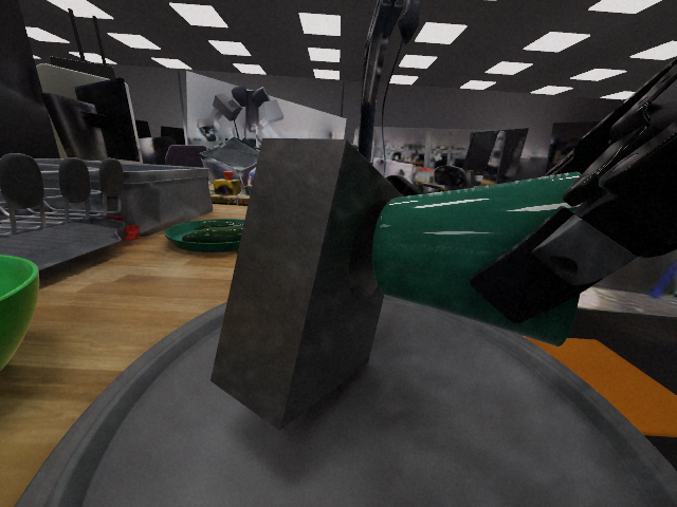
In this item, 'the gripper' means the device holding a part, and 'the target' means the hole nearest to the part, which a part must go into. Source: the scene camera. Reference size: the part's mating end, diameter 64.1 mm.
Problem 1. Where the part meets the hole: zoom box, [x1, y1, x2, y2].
[240, 120, 500, 380]
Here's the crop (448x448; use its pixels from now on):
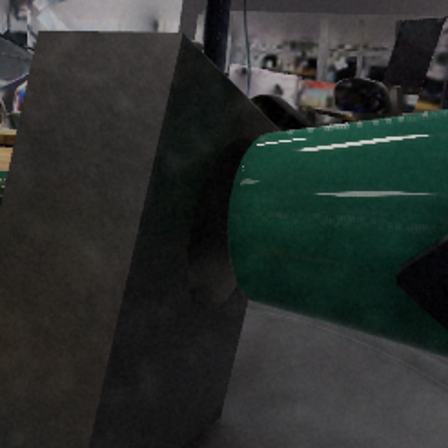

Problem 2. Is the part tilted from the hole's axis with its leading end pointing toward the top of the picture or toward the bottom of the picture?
down

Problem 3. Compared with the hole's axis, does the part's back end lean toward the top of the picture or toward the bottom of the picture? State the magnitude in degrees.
up, 6°

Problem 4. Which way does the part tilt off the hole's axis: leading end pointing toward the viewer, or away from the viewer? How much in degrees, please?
away, 4°

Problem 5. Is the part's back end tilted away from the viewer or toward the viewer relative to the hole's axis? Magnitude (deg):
toward, 4°

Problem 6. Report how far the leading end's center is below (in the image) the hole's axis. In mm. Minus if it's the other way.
-6.2

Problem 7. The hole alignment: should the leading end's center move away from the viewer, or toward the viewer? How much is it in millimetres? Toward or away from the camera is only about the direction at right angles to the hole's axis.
away, 4.2 mm

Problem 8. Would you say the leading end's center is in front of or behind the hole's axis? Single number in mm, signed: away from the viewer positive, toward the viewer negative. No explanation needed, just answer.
-4.2
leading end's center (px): (258, 215)
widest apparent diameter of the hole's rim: 178 px
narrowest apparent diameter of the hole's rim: 66 px
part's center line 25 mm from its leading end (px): (331, 222)
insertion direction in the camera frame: [-0.85, -0.22, 0.48]
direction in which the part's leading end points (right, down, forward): [-0.84, -0.10, 0.54]
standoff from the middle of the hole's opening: 11.0 mm
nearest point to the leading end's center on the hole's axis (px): (258, 233)
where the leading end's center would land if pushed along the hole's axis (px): (230, 209)
